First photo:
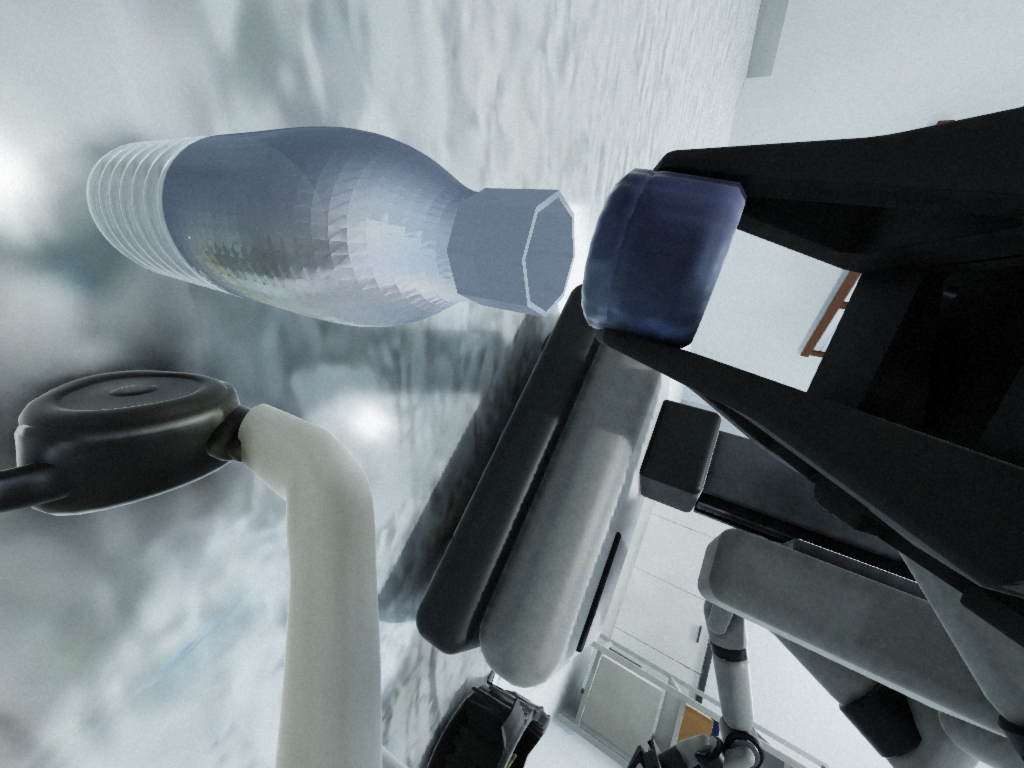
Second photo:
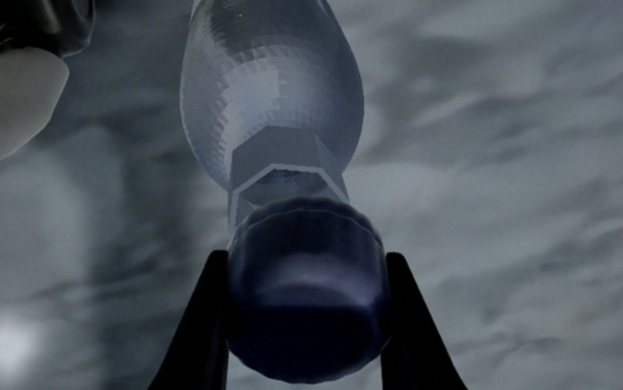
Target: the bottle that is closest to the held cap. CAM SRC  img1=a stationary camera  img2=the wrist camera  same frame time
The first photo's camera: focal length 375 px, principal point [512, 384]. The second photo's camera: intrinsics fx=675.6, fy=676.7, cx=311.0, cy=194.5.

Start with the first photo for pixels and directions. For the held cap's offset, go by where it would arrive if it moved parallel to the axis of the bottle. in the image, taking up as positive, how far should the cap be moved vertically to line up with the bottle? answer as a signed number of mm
-2 mm

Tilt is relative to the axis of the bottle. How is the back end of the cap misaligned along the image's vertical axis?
Tilted down

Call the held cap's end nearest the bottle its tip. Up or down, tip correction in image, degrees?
Down 6°

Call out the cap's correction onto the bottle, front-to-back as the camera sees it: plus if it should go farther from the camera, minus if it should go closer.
-2 mm

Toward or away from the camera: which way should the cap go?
Toward the camera

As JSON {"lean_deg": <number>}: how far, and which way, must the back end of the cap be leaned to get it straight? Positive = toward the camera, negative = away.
{"lean_deg": 4}

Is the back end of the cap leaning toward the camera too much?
No
